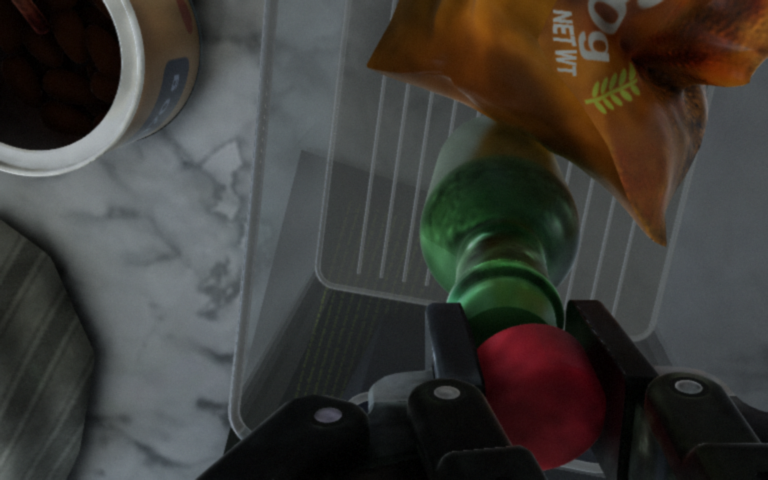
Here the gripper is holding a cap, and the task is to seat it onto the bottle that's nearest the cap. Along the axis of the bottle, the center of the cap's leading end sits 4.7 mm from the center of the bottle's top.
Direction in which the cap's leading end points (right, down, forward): [-0.06, -0.44, 0.89]
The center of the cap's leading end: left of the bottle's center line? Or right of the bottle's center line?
Right
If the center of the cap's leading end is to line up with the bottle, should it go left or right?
Left
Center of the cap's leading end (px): (525, 376)
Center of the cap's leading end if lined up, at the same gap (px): (506, 367)
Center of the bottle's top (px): (506, 357)
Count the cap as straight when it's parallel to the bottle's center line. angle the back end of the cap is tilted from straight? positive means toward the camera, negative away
-11°
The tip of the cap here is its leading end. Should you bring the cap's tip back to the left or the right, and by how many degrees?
The right, 9°
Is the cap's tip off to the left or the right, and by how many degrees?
The left, 9°
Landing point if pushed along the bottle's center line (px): (524, 365)
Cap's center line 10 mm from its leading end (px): (537, 408)
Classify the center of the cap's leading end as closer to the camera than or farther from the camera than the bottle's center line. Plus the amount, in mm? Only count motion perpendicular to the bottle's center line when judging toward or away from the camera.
Farther, 2.1 mm
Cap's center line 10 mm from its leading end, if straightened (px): (528, 400)
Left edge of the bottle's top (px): (452, 360)
